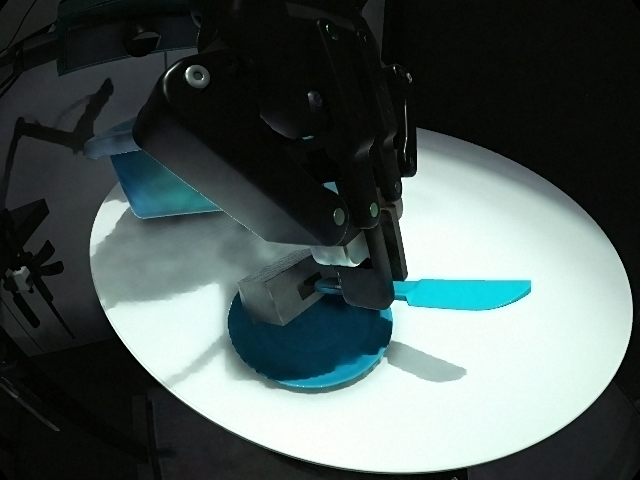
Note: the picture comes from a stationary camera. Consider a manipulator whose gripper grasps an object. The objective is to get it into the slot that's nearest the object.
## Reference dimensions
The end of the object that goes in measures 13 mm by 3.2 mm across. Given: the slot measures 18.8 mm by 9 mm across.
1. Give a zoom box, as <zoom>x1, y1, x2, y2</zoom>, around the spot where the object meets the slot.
<zoom>270, 230, 370, 330</zoom>
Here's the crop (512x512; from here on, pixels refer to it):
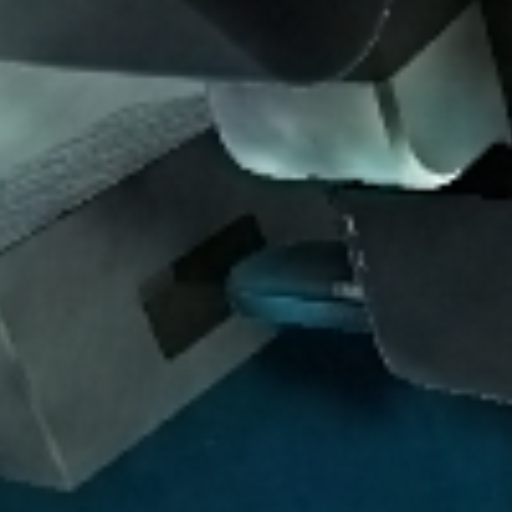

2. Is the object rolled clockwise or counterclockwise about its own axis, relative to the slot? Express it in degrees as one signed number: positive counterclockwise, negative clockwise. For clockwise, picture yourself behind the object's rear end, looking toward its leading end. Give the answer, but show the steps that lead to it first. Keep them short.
Across its leading end, its midline runs from (238, 260) to (246, 287)
Matched to the slot, that would run from (238, 260) to (246, 287)
So it's rolled about 0°
Answer: 0

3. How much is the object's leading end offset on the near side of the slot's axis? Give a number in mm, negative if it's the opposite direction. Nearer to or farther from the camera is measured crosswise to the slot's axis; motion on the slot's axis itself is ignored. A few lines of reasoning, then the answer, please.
Leading end at (242, 274), slot at (210, 284)
Gap along the axis ≈ 2.9 mm
Pushed straight in, it lands at (223, 274)
Its miss has a component of 13.0 px to the far side
Scale that way ≈ 6.88 px/mm
Offset = 13.0 / 6.88 = 1.9 mm
Answer: -1.9
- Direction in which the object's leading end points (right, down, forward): [-0.74, 0.04, 0.67]
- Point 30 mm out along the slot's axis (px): (434, 282)
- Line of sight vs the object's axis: 48°
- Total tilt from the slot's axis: 6°
